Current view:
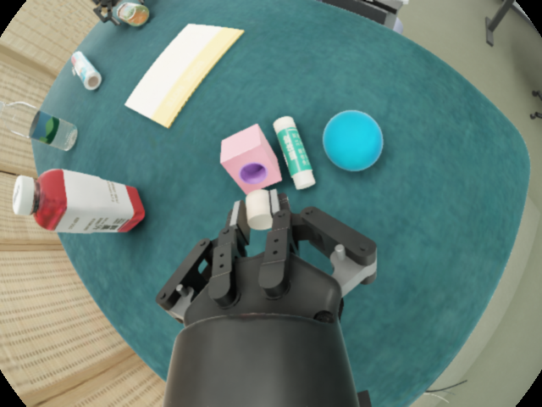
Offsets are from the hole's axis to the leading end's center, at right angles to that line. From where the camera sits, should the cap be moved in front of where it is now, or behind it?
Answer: in front
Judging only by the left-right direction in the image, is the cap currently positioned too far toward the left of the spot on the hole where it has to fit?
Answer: No
